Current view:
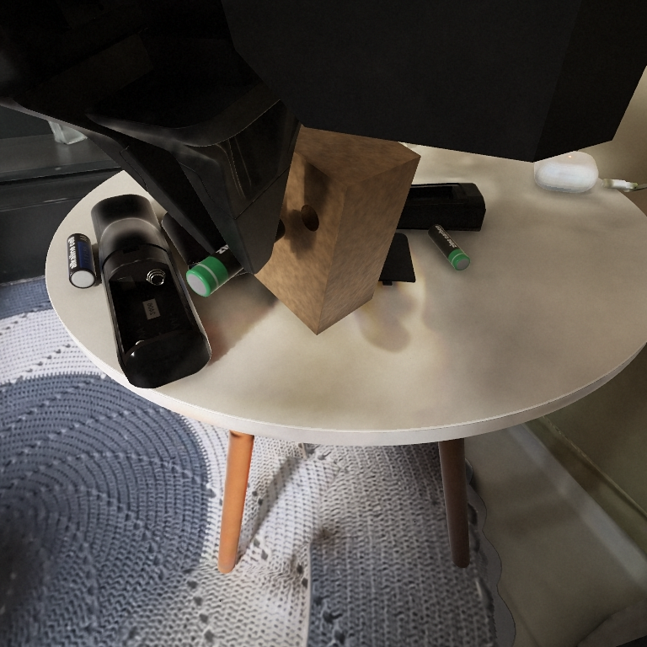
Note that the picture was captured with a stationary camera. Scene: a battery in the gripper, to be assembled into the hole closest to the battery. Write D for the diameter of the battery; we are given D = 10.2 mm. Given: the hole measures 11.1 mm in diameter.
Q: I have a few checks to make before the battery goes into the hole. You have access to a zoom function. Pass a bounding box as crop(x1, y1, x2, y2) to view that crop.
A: crop(170, 150, 340, 320)
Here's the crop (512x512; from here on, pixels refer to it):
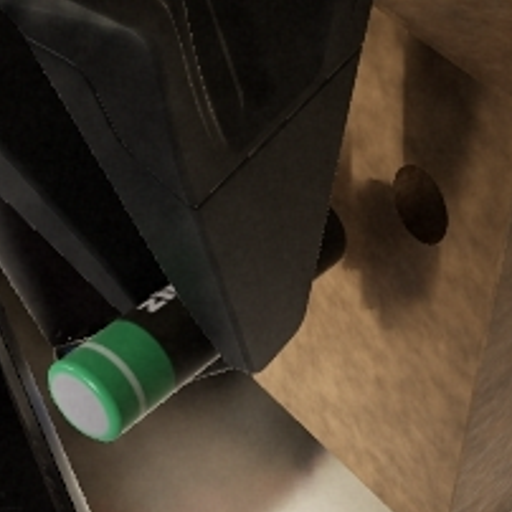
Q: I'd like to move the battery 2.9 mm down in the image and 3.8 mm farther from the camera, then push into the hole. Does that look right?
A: Not yet. That move goes the wrong way. Swing the battery's tail end 10 degrees up in the image and 11 degrees farther from the camera, pivoting on its leading end. Shift the battery 2.9 mm down in the image and 3.8 mm closer to the camera. Then guide it straight in.
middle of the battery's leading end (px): [322, 223]
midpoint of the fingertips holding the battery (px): [237, 329]
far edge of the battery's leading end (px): [300, 235]
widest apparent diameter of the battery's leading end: 78 px
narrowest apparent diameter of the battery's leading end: 50 px
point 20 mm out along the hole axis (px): [302, 258]
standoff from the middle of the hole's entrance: 13.0 mm
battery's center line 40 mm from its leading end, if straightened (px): [48, 343]
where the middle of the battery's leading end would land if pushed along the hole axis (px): [396, 191]
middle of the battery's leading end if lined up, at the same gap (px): [345, 238]
